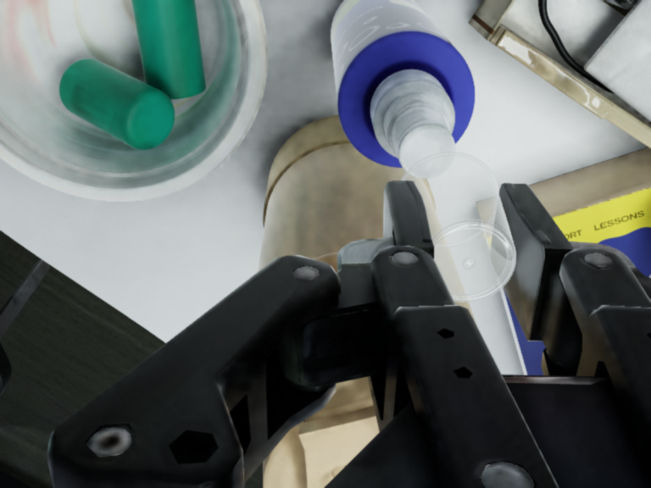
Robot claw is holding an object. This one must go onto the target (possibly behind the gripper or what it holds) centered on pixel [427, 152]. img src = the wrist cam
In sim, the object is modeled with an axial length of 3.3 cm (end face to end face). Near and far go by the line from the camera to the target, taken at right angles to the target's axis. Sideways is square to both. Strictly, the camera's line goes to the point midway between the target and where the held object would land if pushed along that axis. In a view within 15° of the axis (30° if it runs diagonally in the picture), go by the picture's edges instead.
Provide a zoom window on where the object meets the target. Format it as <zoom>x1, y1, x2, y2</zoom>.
<zoom>320, 50, 570, 300</zoom>
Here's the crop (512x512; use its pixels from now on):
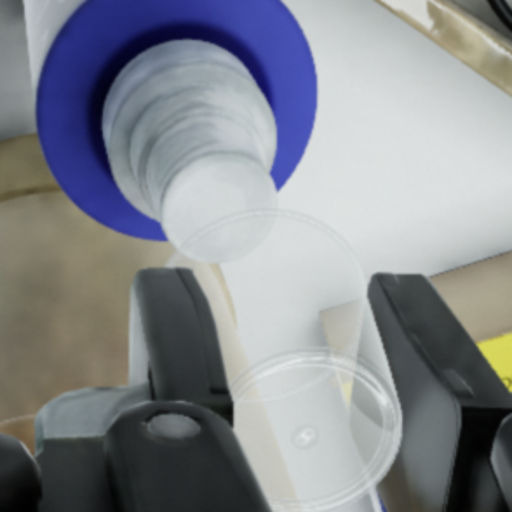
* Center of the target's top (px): (219, 209)
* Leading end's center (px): (258, 308)
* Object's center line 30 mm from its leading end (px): (300, 423)
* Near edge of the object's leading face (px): (221, 216)
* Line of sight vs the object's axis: 27 degrees
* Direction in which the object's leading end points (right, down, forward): [0.00, -0.48, 0.88]
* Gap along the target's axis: 0.0304 m
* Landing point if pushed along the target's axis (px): (224, 223)

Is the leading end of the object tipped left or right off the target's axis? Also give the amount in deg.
Right, 1 degree

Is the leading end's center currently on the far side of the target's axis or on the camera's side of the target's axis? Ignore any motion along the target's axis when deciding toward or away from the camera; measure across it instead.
Far side

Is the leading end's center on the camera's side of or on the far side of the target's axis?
Far side

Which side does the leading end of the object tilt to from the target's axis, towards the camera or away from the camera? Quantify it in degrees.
Towards, 1 degree

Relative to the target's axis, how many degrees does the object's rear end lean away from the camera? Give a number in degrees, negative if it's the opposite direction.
+1
